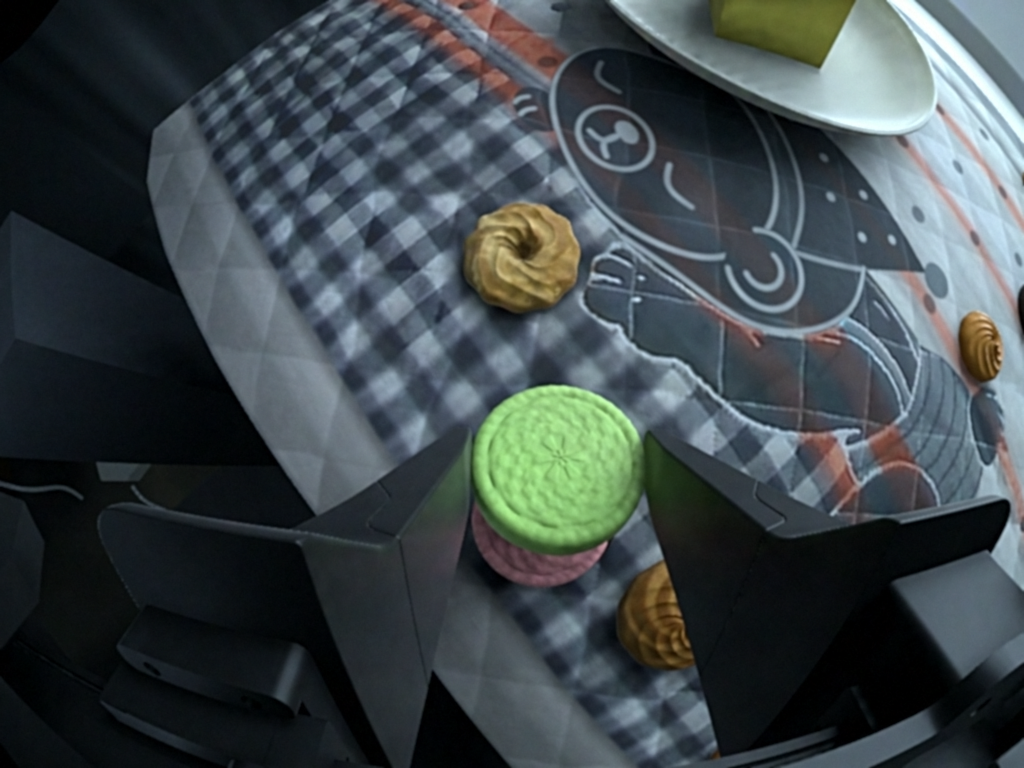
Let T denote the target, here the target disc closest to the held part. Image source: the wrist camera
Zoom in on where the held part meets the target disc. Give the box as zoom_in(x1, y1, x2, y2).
zoom_in(360, 290, 700, 630)
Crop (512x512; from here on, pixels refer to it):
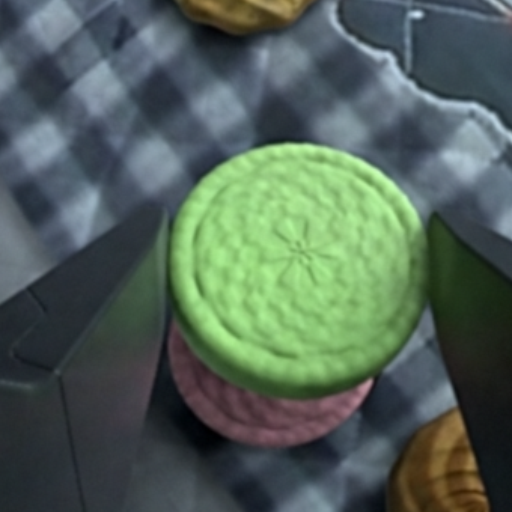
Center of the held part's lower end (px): (295, 278)
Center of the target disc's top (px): (273, 348)
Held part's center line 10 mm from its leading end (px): (301, 252)
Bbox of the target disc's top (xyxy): [170, 244, 377, 447]
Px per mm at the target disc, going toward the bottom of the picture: 5.4
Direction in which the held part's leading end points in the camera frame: [-0.01, 0.56, 0.83]
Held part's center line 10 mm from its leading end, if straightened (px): (297, 281)
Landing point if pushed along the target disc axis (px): (293, 275)
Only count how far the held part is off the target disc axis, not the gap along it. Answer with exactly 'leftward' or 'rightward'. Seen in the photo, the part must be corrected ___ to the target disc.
leftward
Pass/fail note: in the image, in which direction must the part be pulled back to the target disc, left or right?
Left
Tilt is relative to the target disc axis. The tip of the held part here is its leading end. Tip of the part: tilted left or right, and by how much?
Left by 4°
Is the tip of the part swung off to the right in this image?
No.
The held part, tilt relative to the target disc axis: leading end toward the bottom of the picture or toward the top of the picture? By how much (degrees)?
25° down
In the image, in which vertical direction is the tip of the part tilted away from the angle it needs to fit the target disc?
Down
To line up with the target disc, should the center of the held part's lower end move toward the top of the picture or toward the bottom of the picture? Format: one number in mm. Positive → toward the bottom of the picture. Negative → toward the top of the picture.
13.3
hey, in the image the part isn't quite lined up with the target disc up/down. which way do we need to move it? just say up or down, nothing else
down
